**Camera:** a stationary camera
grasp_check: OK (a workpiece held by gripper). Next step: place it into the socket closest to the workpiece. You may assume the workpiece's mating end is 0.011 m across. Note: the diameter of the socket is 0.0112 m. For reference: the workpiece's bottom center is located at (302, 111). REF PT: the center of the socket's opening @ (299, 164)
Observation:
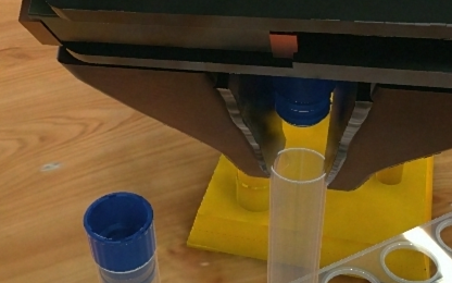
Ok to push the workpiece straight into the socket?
Not yet. Swing the workpiece's top 12 degrees further from the camera, pivoting on its bottom. Move the workpiece 3.1 mm nearer to the camera. Then push it straight in.
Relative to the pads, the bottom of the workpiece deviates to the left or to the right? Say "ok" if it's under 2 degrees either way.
ok
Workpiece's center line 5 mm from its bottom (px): (303, 93)
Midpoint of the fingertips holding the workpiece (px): (304, 118)
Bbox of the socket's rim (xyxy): [271, 148, 326, 182]
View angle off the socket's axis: 52 degrees
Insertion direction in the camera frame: [0.09, 0.82, 0.57]
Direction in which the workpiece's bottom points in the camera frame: [0.14, 0.69, 0.71]
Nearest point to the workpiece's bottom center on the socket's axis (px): (301, 119)
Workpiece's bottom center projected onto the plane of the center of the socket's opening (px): (300, 156)
